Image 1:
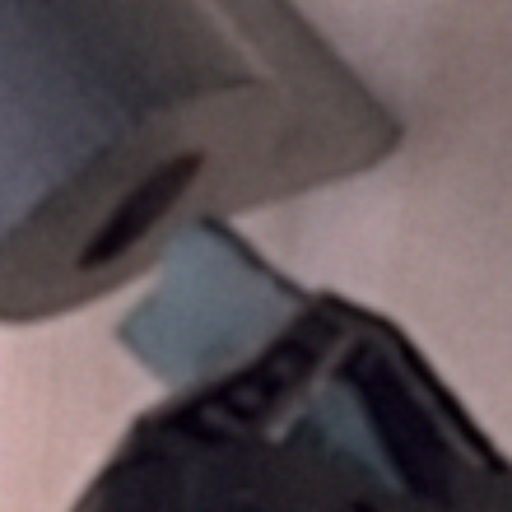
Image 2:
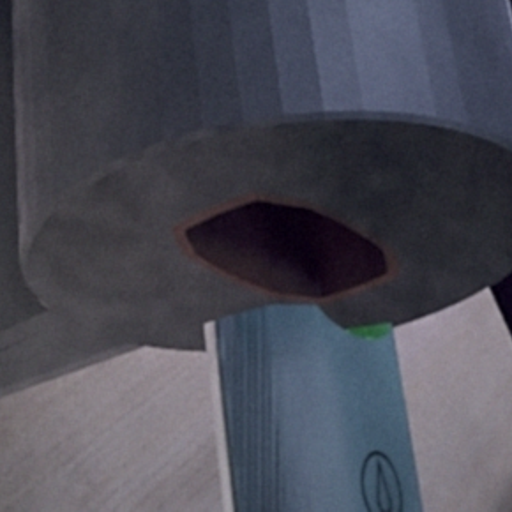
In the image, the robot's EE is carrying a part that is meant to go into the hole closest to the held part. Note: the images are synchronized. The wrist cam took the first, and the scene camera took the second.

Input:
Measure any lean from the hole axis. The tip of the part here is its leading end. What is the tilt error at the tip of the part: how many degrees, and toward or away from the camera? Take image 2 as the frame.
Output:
10° toward the camera
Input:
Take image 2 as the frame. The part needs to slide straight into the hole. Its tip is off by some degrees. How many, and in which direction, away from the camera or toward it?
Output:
10 degrees, toward the camera.
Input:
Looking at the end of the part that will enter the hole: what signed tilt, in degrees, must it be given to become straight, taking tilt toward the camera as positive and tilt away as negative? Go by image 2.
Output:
-10°
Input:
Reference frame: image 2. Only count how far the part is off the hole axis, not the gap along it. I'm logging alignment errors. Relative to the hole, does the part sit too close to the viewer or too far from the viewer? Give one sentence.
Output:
It sits too close to the viewer.
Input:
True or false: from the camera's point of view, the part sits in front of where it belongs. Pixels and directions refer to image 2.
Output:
True
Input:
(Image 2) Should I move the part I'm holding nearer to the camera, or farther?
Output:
I should move it farther.
